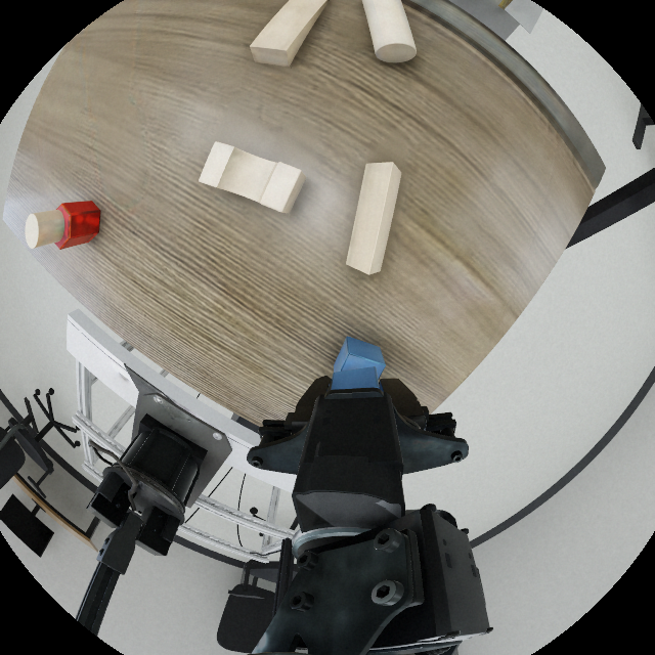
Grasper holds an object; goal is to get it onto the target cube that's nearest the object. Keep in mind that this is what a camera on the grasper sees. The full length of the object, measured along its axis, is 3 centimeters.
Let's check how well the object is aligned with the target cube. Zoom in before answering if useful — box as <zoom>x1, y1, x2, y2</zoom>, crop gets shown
<zoom>310, 320, 420, 430</zoom>
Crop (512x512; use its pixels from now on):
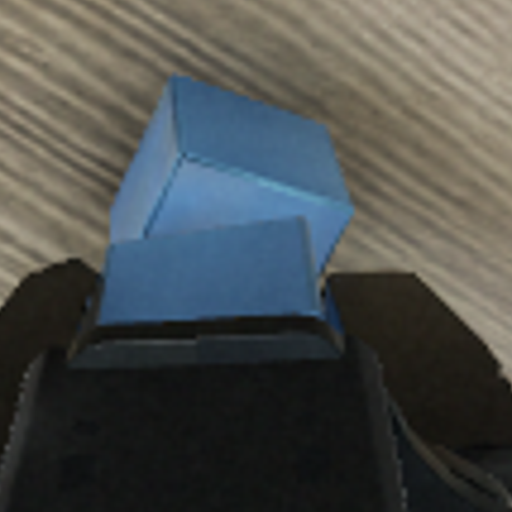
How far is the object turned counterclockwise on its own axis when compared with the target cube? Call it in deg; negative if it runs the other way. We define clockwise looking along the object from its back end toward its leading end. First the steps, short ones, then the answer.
Across its leading end, its midline runs from [122, 327] to [320, 298]
Matched to the target cube, that would run from [127, 279] to [311, 346]
So it's rolled about 32° counterclockwise
Final answer: 32
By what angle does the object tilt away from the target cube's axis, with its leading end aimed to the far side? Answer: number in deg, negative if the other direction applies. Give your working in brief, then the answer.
If it were straight, the object would be seen about 36° from end-on
It's seen about 29° from end-on
Its back end leans 36 - 29 = 7° to the near side, so its leading end points to the far side
Final answer: 7
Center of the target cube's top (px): [230, 260]
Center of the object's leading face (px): [220, 313]
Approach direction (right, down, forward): [0.02, -0.39, 0.92]
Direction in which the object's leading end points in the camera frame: [0.10, -0.27, 0.96]
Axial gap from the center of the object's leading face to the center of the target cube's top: 14.1 mm
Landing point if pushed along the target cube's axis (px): [214, 260]
